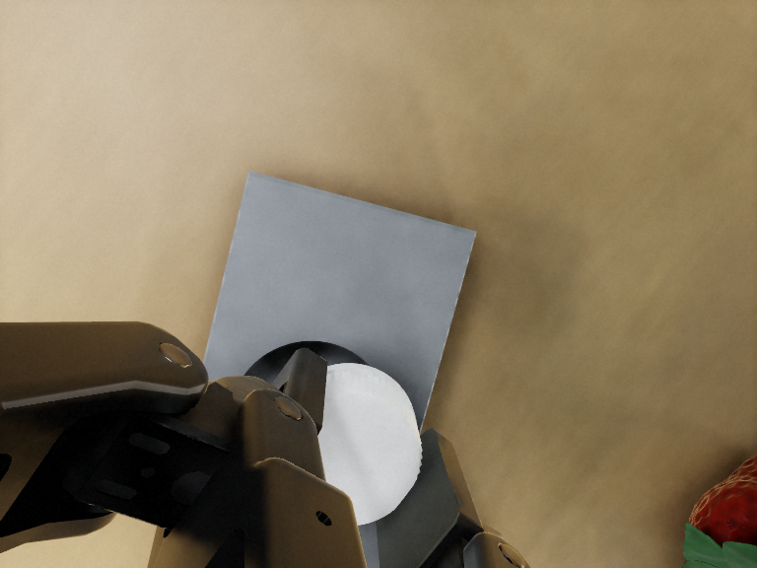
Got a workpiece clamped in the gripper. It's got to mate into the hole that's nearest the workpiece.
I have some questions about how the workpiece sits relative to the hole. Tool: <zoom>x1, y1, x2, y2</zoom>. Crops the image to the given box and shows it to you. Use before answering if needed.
<zoom>210, 188, 590, 568</zoom>
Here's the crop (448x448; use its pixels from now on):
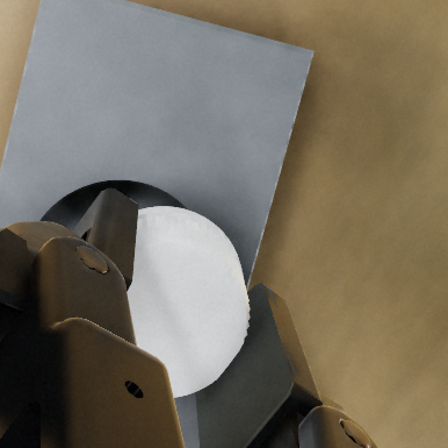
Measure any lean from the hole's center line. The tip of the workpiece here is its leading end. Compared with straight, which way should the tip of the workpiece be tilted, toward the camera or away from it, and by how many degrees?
Away from the camera, 2°
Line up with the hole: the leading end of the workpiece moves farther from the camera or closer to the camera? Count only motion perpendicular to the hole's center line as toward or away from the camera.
closer
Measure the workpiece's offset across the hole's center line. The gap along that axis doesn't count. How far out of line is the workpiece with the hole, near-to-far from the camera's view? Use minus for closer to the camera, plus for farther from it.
+2.9 mm
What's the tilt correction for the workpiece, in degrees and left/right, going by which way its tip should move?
3° left
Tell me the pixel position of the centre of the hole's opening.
(118, 271)
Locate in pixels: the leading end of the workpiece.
(162, 283)
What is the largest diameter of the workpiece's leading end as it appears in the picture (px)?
161
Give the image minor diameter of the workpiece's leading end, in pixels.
150
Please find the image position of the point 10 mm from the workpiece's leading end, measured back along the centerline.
(163, 305)
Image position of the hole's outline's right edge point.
(210, 259)
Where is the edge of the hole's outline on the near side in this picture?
(107, 180)
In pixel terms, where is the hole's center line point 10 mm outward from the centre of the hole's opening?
(118, 290)
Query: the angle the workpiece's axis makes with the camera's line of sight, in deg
23
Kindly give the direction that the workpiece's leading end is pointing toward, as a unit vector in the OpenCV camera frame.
[-0.06, -0.18, 0.98]
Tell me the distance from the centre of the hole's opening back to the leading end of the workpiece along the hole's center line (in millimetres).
1.8
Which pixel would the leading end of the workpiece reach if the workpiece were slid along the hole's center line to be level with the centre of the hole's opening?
(161, 279)
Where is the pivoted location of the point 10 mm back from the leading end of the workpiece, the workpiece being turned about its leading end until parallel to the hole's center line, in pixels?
(166, 303)
